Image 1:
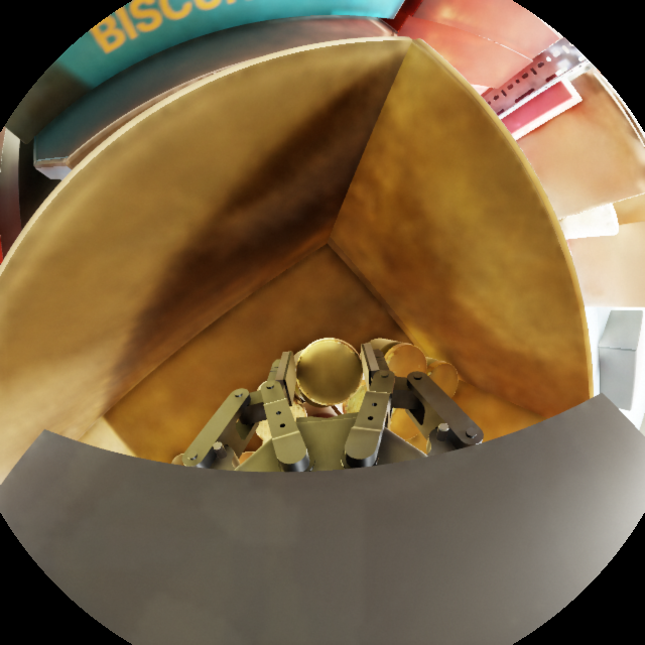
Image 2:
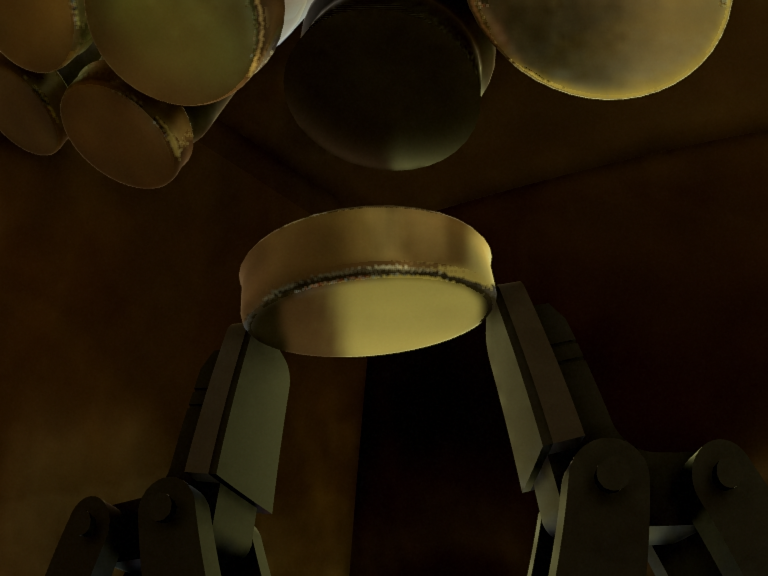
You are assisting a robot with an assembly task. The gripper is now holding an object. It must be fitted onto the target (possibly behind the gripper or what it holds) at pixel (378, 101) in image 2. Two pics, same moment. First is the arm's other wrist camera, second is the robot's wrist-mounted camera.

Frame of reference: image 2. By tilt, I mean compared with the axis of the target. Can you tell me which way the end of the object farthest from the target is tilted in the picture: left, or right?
Right
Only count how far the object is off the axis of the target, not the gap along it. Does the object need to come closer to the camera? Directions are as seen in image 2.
Yes.
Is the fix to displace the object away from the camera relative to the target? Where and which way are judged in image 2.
No
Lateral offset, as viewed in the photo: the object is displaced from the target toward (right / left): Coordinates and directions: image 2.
Right
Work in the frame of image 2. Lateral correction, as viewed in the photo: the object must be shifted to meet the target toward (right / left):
Left
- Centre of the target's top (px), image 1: (323, 385)
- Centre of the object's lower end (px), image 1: (329, 371)
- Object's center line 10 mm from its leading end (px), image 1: (329, 373)
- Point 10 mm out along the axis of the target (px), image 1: (326, 388)
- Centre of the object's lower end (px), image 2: (366, 278)
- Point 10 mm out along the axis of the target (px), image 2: (369, 128)
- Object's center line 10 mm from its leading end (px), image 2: (370, 324)
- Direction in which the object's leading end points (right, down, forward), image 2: [-0.10, -0.91, 0.40]
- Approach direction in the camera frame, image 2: [0.18, -0.88, 0.45]
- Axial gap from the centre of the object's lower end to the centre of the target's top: 32.3 mm
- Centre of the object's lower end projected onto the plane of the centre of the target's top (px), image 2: (392, 167)
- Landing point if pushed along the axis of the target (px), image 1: (320, 363)
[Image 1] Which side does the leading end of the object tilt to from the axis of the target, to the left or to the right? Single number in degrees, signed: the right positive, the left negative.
16
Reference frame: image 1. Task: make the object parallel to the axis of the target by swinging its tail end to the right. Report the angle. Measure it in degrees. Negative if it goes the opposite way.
16
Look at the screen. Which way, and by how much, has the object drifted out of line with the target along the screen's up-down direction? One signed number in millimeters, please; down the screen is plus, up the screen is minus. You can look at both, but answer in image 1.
-20.3 mm
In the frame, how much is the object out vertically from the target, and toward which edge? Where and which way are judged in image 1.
20.3 mm, toward the top edge
